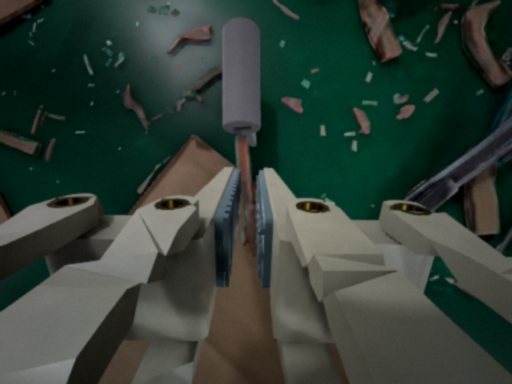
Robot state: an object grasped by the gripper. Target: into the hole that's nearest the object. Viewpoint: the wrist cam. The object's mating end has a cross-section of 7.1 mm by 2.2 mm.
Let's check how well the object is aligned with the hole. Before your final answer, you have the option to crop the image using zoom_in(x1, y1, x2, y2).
zoom_in(190, 110, 300, 220)
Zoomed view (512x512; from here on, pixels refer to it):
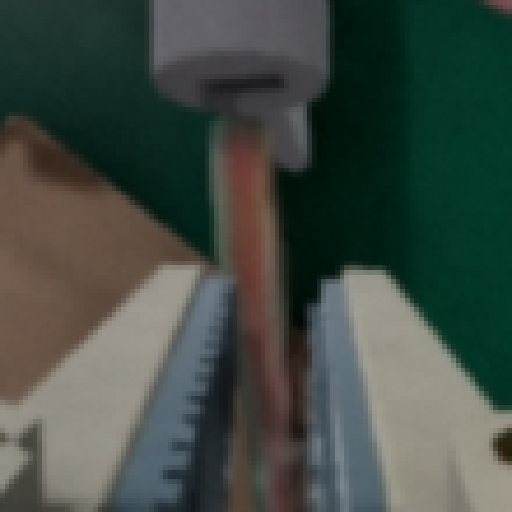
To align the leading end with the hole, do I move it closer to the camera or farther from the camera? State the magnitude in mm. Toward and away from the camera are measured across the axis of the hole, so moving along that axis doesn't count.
closer, 1.7 mm
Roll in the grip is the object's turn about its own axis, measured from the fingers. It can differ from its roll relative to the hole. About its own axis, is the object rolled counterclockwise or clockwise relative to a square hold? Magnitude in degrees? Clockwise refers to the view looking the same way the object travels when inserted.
Hard to tell from this view: somewhere between 7 degrees clockwise and 24 degrees counterclockwise. I'd look again from closer, or from another side.
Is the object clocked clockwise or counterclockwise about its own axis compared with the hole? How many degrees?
Unclear from this view: probably between 18 degrees clockwise and 14 degrees counterclockwise. A closer look or another angle would help.
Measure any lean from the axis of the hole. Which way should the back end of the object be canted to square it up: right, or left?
It should be canted left.
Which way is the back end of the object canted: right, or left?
It's canted right.
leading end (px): (237, 112)
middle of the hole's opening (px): (240, 85)
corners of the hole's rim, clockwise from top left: (193, 81), (280, 75), (287, 88), (203, 94)
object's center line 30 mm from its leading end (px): (267, 402)
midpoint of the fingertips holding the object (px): (271, 377)
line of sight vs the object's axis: 72 degrees
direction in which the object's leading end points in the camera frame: [-0.11, -0.99, 0.06]
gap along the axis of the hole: 2.2 mm
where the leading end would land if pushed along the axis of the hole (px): (237, 91)
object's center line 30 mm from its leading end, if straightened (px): (238, 404)
